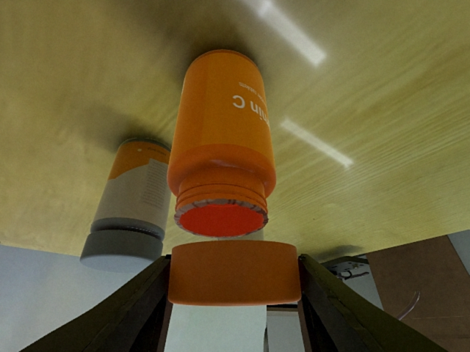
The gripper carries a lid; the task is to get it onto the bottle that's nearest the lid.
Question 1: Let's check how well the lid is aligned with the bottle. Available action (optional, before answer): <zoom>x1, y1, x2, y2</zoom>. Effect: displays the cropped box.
<zoom>130, 140, 320, 330</zoom>
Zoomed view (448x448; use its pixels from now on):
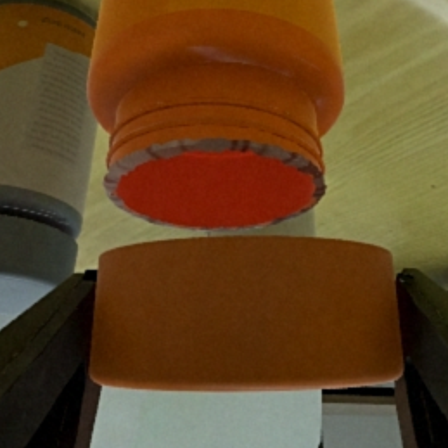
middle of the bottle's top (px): [216, 195]
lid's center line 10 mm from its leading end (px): [246, 320]
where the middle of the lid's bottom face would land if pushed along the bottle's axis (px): [244, 201]
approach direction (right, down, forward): [-0.02, -0.83, 0.56]
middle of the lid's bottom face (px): [245, 258]
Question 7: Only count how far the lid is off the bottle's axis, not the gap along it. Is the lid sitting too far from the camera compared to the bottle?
Yes
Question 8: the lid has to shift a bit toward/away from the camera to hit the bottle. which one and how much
toward, 3 mm
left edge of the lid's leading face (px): [102, 259]
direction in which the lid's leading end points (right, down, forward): [-0.01, -0.91, 0.42]
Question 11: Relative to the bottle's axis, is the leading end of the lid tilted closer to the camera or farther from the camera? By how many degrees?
10° closer
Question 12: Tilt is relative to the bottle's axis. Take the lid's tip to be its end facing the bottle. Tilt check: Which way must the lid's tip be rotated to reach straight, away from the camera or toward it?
The tip must be rotated 10° away from the camera.
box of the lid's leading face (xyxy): [99, 234, 391, 273]
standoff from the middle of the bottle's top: 11 mm
